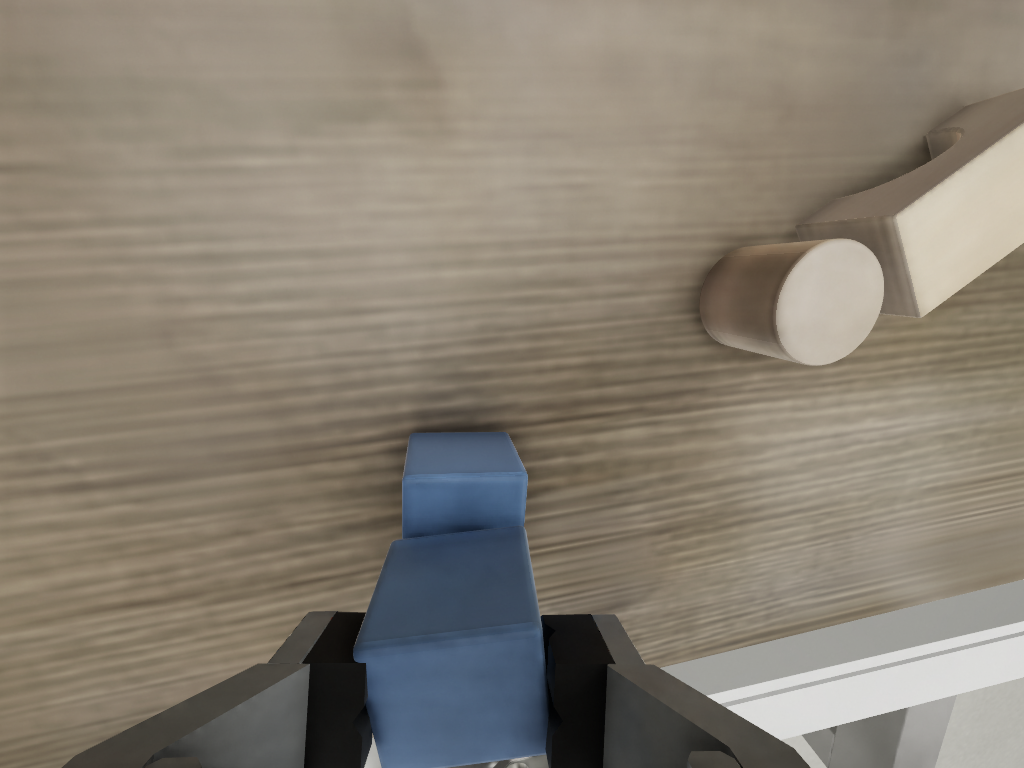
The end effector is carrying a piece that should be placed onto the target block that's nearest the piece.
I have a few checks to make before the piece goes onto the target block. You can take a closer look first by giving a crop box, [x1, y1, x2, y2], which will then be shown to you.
[250, 348, 670, 768]
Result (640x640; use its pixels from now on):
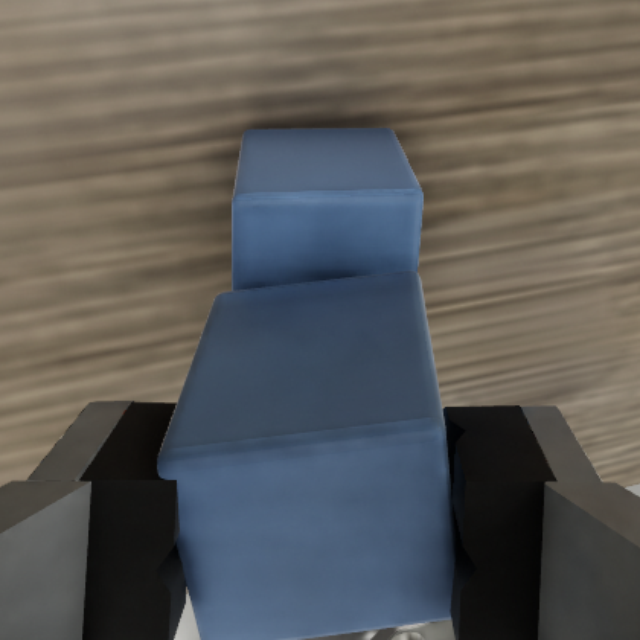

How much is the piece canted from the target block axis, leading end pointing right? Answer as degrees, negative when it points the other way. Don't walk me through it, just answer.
7

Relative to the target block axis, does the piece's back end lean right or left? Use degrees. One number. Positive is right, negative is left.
-7

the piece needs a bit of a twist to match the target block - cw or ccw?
cw

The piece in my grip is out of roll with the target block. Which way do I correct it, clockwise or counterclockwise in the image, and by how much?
Clockwise, by 9°.

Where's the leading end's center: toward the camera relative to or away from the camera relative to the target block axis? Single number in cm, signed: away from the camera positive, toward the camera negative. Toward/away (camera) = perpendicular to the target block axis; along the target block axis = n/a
0.92

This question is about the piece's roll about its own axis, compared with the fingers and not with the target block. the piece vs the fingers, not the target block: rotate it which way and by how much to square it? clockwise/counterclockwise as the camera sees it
clockwise, 9°

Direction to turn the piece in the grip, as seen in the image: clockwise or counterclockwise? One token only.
clockwise
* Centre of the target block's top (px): [327, 283]
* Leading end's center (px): [329, 358]
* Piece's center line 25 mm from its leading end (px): [316, 528]
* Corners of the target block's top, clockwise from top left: [229, 198], [426, 191], [413, 358], [231, 373]
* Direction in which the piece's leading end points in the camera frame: [-0.05, -0.27, 0.96]
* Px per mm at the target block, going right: 6.7
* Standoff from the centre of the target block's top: 0.47 cm
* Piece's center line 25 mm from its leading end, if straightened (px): [344, 522]
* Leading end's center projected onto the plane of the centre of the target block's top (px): [327, 335]
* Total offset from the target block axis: 0.93 cm
